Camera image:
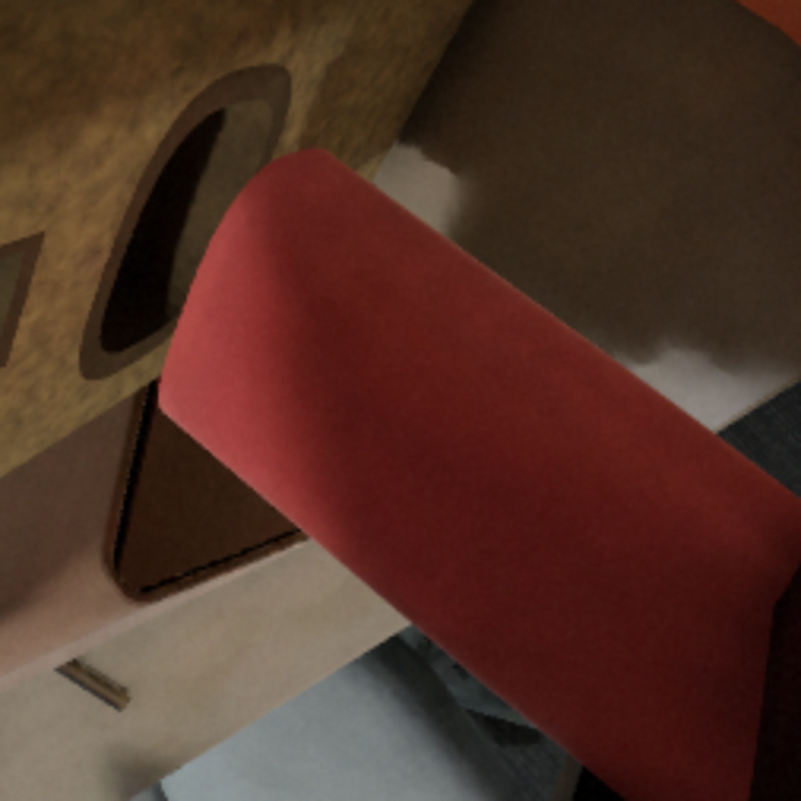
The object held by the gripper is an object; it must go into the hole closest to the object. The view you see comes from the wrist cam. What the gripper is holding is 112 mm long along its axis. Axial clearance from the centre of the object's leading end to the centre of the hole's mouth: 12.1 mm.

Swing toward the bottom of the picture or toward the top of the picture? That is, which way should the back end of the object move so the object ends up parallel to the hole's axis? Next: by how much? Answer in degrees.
0°

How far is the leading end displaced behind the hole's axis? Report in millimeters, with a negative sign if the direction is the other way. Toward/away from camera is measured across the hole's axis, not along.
-4.3

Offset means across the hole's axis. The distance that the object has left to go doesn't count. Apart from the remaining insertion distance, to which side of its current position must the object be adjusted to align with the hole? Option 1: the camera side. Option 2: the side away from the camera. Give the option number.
2

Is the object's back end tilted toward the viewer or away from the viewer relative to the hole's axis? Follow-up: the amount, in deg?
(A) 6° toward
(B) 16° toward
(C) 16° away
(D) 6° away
A

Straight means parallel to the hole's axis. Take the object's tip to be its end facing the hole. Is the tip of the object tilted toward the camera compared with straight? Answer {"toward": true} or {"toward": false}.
{"toward": false}

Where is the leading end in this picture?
(244,288)

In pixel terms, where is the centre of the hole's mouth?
(185,234)

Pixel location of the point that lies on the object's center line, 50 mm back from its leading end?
(573,547)

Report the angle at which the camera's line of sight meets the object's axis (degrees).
67°

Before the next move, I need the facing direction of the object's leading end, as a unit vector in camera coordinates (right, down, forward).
[-0.79, -0.58, 0.18]

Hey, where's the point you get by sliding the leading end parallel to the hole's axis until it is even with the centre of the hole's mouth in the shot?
(170,229)
